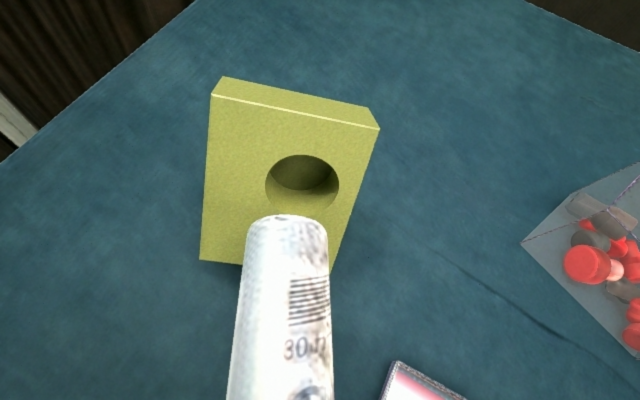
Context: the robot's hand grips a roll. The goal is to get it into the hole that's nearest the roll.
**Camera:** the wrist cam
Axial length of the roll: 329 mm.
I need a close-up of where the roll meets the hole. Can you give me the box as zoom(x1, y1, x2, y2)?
zoom(120, 30, 490, 400)
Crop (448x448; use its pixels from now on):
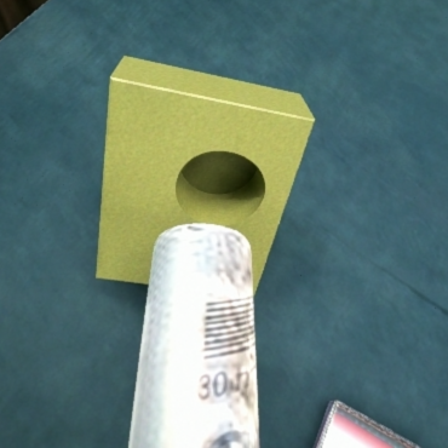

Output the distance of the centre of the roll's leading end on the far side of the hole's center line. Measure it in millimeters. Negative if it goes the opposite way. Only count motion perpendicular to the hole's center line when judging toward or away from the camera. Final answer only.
5.7

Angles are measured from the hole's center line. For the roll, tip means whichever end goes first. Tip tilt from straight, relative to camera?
25° toward the camera.

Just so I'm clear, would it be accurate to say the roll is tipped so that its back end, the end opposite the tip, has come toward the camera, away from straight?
No

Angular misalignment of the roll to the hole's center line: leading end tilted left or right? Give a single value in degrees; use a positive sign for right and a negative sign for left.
3

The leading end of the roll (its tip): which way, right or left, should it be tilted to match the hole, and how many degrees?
Left, 3°

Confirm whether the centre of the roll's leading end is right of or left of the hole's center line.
Left

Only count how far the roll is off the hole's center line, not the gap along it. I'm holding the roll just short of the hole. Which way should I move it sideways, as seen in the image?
Right.

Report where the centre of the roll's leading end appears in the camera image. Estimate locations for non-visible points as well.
(203, 244)

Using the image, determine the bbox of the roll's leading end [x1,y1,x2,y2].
[156, 221, 249, 263]

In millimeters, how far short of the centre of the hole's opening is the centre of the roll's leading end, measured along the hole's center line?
29.1 mm

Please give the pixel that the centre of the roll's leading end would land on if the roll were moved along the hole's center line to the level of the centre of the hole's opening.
(203, 202)

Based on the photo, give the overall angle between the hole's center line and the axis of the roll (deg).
25 degrees
